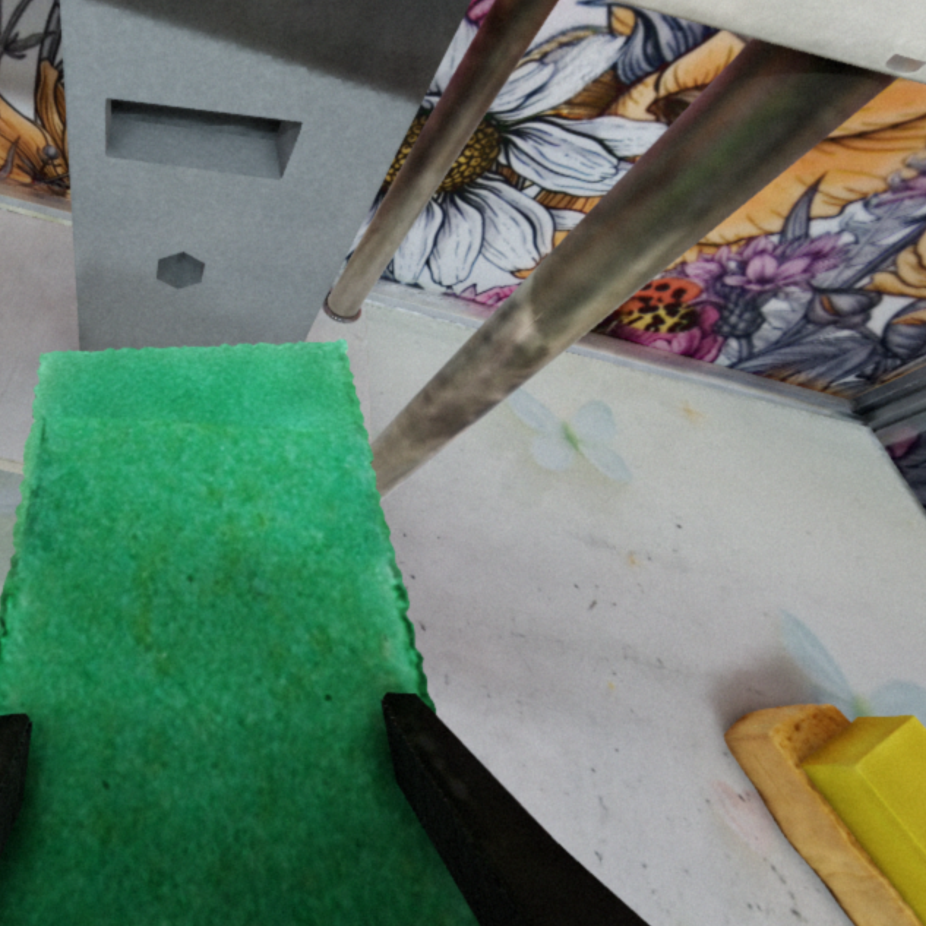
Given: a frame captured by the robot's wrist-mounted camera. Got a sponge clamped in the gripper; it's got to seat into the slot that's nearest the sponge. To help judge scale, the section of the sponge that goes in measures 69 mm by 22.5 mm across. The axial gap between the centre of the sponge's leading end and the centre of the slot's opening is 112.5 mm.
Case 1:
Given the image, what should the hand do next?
Turn the sponge 9.3° clockwise, as seen from its back end. Move the sponge 3.9 mm right and 11.7 mm to the far side. Then guide it straight in.
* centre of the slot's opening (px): (201, 142)
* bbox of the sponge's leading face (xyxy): [45, 337, 340, 396]
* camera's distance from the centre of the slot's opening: 22.2 cm
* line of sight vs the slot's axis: 32.6°
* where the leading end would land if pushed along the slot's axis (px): (189, 112)
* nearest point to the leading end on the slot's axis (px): (209, 396)
